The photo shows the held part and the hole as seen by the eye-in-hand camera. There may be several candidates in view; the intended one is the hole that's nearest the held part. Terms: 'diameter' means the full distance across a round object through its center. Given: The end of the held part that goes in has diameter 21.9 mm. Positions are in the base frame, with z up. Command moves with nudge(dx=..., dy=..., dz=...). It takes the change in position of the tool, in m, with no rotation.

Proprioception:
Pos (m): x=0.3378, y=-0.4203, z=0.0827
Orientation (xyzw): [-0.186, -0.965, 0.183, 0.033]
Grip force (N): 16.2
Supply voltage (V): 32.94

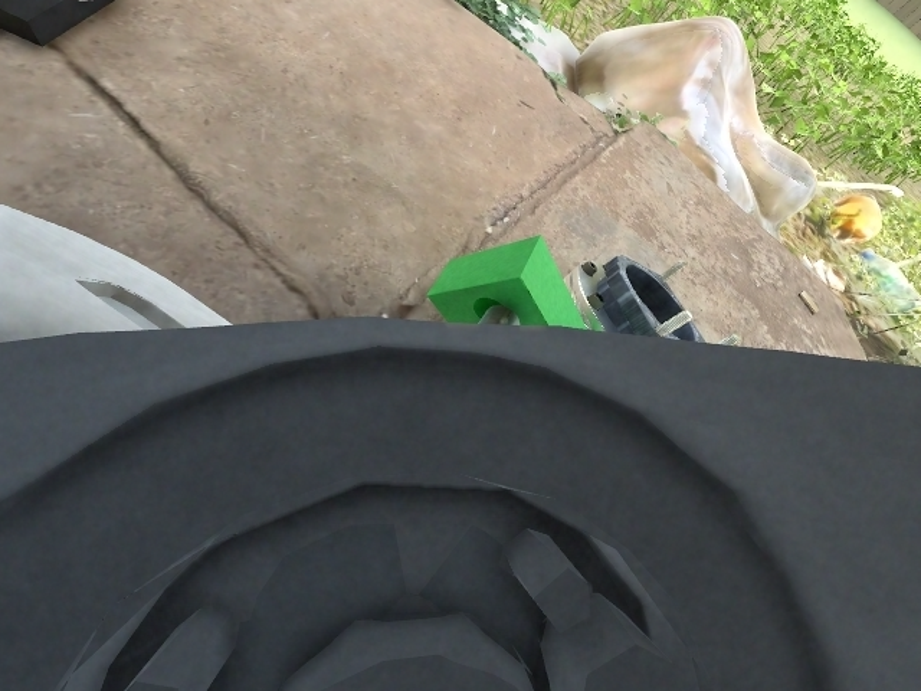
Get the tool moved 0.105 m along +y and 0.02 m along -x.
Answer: nudge(dx=-0.0200, dy=0.1050, dz=0.0000)
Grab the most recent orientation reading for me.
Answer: [-0.186, -0.965, 0.183, 0.033]
